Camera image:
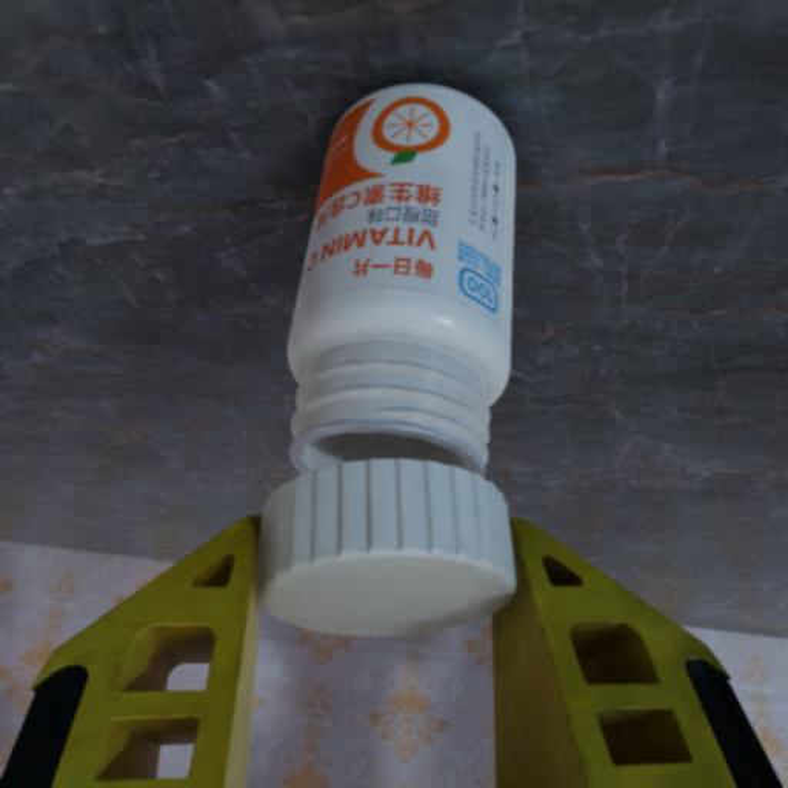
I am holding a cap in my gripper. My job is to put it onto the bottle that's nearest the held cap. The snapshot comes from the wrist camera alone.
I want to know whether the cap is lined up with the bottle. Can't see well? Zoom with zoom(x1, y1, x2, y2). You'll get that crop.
zoom(250, 330, 610, 690)
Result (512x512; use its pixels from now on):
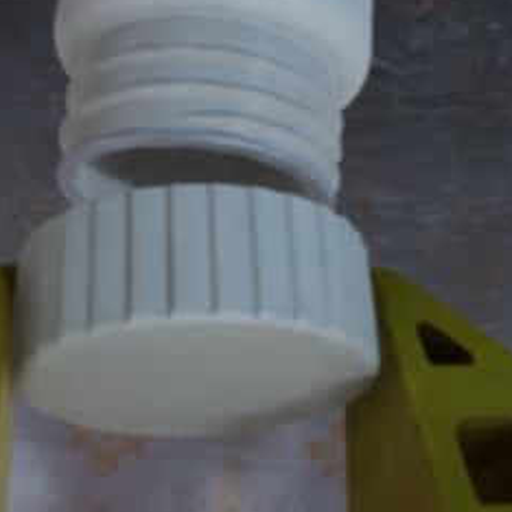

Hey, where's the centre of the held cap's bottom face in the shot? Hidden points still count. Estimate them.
[193, 266]

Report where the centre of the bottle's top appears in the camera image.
[194, 198]

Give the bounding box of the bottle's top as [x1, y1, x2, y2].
[56, 138, 335, 247]

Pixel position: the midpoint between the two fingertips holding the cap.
[191, 277]

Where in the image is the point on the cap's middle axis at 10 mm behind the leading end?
[195, 346]

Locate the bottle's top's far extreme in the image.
[189, 245]

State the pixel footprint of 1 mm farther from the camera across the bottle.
2.9

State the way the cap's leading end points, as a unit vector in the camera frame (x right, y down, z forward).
[-0.03, -0.83, 0.56]

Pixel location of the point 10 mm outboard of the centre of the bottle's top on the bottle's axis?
[185, 273]

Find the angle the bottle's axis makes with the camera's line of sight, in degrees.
68

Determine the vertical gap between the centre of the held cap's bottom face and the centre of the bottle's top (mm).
10

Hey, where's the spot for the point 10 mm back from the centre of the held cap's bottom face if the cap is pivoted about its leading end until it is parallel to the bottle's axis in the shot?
[184, 349]

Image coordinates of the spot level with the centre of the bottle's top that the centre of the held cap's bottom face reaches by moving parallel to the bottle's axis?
[201, 191]

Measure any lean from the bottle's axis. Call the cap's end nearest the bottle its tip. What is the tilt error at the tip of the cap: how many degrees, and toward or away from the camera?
7° away from the camera

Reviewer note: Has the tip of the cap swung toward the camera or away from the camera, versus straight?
The tip has swung 7° away from the camera.

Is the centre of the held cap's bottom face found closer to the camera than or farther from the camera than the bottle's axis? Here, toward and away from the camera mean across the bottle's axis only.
closer

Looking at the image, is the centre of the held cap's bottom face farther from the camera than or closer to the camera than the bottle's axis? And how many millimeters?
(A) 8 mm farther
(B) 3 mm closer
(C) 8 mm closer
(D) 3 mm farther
B

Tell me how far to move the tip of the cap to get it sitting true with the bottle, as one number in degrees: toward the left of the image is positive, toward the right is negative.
-7°

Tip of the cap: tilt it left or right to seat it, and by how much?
Right by 7°
